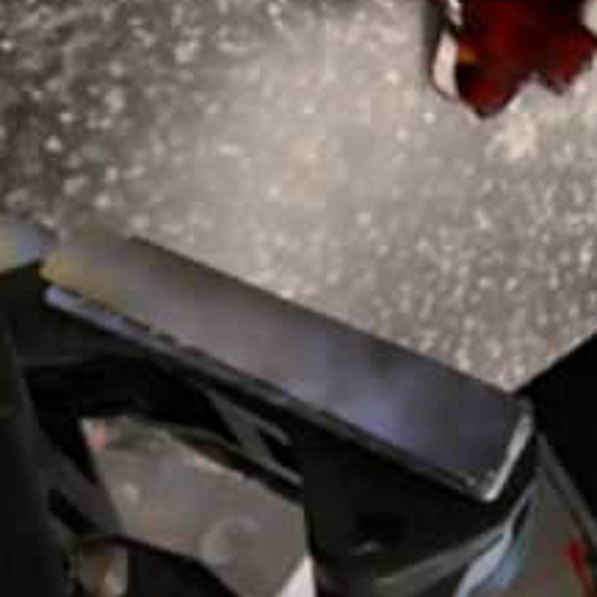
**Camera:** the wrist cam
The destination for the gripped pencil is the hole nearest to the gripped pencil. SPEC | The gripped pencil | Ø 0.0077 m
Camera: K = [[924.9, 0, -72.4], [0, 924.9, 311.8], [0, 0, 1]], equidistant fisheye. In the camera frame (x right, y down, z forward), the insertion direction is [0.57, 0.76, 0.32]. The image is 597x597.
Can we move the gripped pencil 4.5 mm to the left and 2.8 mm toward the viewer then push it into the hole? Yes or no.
No. Tilt the gripped pencil's tail end 9° away from the viewer, pivoting on its leading end. Then make that move, and guide it straight in.
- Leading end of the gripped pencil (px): (96, 441)
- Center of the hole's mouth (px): (114, 504)
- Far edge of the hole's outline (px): (105, 491)
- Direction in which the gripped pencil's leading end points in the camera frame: [0.54, 0.70, 0.47]
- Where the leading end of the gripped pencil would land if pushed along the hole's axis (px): (127, 485)
